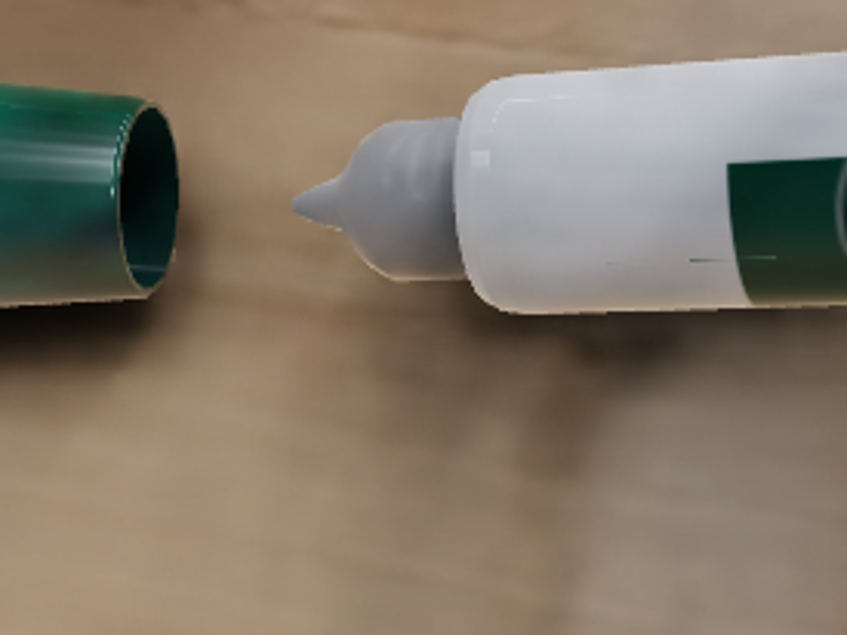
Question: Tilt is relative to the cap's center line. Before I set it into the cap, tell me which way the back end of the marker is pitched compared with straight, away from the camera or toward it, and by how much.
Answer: Toward the camera by 5°

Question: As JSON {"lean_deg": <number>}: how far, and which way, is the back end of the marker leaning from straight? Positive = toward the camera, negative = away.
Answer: {"lean_deg": 5}

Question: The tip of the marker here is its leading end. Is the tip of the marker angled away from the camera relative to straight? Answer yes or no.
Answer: yes

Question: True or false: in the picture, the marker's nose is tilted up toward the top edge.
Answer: False

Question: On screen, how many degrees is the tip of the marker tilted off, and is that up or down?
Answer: 4°, down

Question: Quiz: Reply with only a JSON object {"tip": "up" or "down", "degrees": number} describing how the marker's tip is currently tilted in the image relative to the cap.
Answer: {"tip": "down", "degrees": 4}
